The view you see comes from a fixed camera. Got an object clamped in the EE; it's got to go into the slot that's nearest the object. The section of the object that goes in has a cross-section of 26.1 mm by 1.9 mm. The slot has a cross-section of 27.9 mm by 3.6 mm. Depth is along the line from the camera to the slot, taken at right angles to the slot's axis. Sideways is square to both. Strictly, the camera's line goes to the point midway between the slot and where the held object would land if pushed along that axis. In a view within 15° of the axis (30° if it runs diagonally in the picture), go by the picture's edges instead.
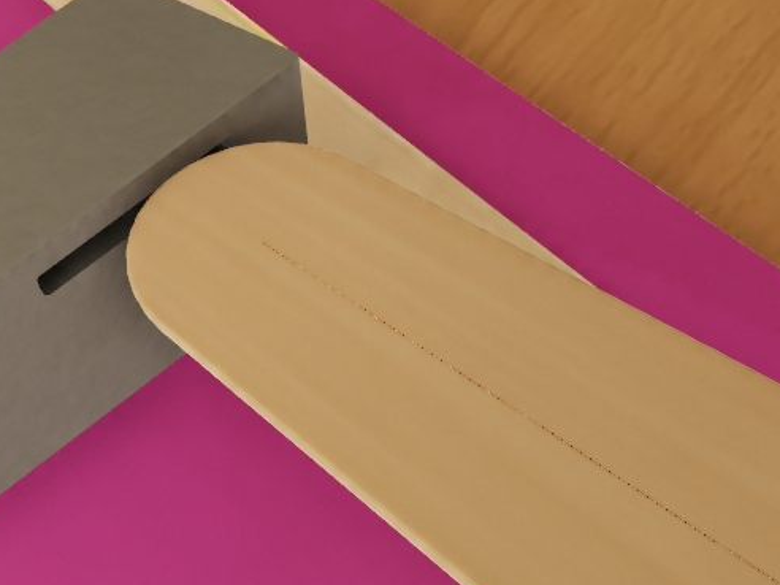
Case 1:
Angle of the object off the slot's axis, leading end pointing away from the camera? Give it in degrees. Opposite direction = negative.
-6
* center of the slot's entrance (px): (139, 215)
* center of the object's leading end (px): (168, 183)
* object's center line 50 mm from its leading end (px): (685, 532)
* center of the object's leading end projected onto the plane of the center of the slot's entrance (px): (160, 178)
